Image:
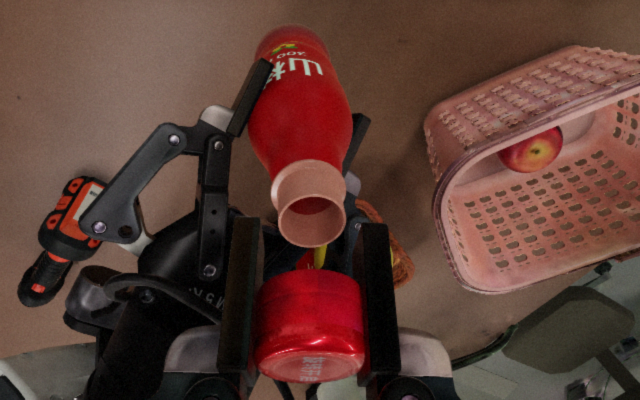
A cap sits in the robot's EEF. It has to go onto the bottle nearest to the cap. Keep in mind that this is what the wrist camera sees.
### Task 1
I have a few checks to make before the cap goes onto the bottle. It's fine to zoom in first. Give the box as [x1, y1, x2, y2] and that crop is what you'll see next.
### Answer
[110, 60, 450, 400]
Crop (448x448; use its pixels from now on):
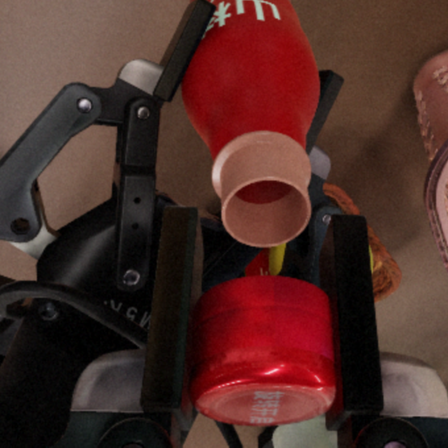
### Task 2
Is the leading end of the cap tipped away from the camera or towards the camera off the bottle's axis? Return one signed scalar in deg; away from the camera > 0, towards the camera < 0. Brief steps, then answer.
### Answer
If it were straight, the cap would be seen about 49° from end-on
It's seen about 63° from end-on
Its back end leans 63 - 49 = 14° away from the camera, so its leading end points towards the camera
Final answer: -14
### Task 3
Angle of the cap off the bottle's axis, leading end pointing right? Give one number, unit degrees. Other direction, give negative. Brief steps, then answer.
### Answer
Leading end at (263, 309)
10 mm back along its center line: (264, 357)
If it were straight, that would be at (267, 351)
The difference has a component of 3.4 px left
At about 5.29 px/mm, that's 3.4 / 5.29 = 0.6 mm
Its back end leans asin(0.6 / 10) = 3° that way, so its leading end points right
Final answer: 3
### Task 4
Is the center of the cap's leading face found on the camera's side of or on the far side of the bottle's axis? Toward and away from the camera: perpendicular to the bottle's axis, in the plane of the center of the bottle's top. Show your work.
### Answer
Leading end at (263, 309), bottle at (266, 214)
Gap along the axis ≈ 35.4 mm
Pushed straight on, it lands at (255, 202)
Its miss has a component of 12.9 px towards the camera
Scale that way ≈ 3.02 px/mm
Offset = 12.9 / 3.02 = 4.3 mm
Final answer: camera's side
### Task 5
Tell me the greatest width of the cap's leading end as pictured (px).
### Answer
139 px
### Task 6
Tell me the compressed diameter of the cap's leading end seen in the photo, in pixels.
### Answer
64 px
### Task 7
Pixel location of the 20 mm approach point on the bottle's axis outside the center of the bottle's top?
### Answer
(272, 269)
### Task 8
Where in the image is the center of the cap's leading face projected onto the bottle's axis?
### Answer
(278, 322)
